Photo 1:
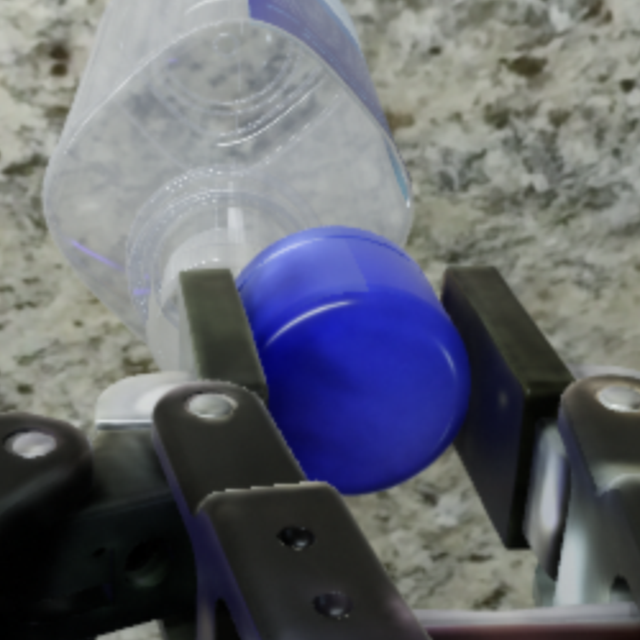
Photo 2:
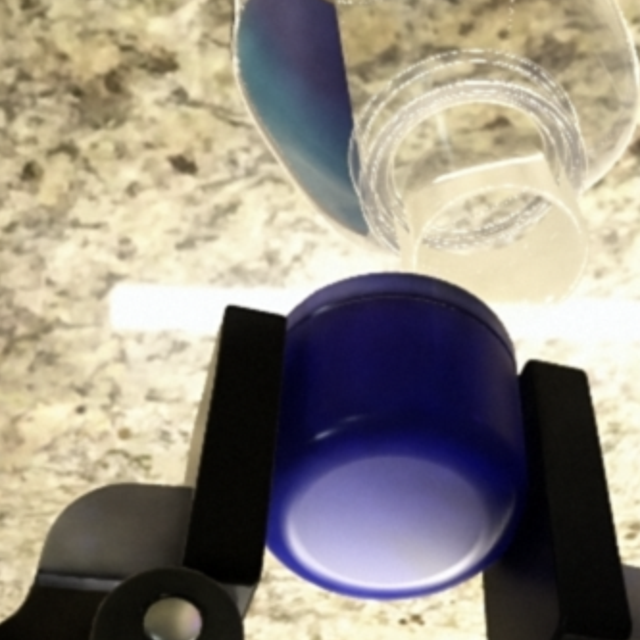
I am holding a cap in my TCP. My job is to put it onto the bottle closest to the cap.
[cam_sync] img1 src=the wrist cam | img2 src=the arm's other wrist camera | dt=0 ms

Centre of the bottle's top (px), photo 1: (227, 331)
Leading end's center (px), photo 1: (326, 326)
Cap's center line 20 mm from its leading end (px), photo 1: (353, 391)
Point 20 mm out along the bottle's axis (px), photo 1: (227, 397)
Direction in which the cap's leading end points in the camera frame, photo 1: [-0.04, -0.39, 0.92]
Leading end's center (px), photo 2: (390, 369)
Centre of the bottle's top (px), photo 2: (498, 258)
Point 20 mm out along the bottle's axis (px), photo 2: (528, 358)
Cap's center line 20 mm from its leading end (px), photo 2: (390, 498)
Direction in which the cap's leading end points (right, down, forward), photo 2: [-0.05, -0.51, 0.86]
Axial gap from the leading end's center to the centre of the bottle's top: 14 mm
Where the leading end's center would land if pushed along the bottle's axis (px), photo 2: (379, 296)
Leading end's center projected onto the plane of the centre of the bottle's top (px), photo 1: (320, 282)
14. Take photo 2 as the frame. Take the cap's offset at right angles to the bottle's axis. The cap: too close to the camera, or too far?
Too far
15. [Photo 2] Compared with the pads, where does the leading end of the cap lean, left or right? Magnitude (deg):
Left, 0.2 degrees
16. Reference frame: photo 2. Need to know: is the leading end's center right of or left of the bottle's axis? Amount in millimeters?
Left, 16 mm
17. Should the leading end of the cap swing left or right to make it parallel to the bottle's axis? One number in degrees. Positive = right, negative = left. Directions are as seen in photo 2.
-6.3
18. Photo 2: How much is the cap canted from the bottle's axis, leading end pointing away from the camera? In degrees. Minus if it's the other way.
-0.4
